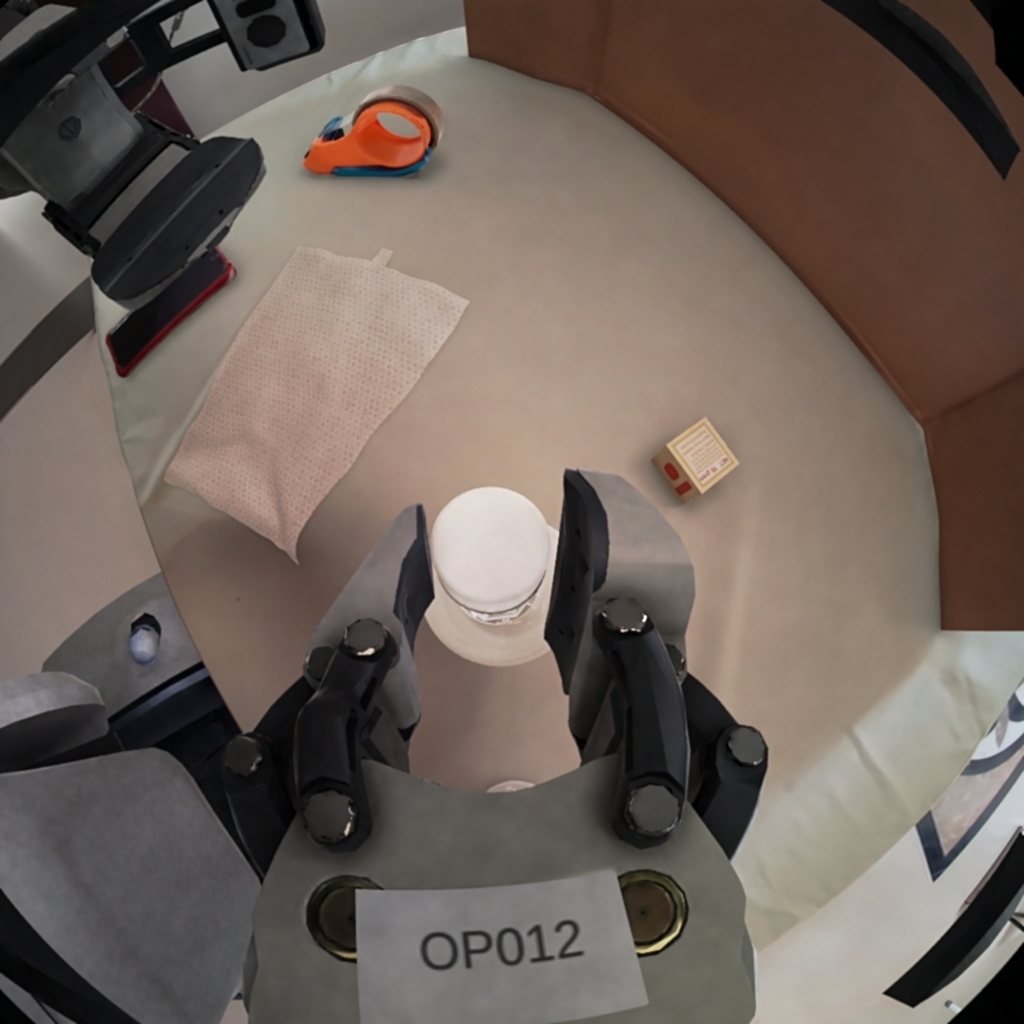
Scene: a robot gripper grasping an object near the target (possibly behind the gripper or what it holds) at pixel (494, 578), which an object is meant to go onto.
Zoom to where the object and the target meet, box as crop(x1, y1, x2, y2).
crop(370, 470, 570, 670)
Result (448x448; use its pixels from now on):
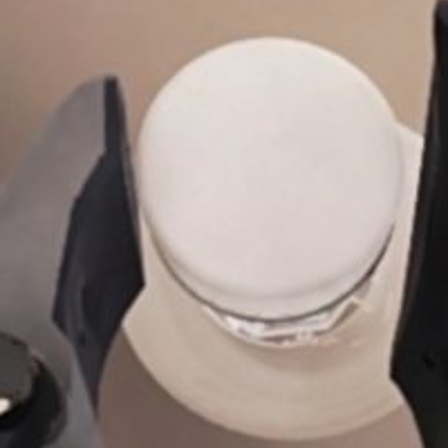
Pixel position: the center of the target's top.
(279, 243)
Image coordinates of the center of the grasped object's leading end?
(271, 200)
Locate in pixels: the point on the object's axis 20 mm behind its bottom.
(267, 162)
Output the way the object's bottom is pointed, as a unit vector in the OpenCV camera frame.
[-0.02, 0.30, 0.95]
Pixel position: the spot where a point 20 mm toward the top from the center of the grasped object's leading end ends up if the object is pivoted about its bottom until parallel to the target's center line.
(265, 186)
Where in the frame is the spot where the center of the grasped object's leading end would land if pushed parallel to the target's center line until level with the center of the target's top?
(272, 204)
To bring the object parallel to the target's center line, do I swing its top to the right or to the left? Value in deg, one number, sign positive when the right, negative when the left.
0
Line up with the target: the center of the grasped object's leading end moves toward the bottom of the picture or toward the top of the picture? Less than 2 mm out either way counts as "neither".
down
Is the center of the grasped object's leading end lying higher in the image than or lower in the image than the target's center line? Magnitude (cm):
higher, 0.5 cm
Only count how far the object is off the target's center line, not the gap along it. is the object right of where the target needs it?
no
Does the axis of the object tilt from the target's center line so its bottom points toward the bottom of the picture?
yes
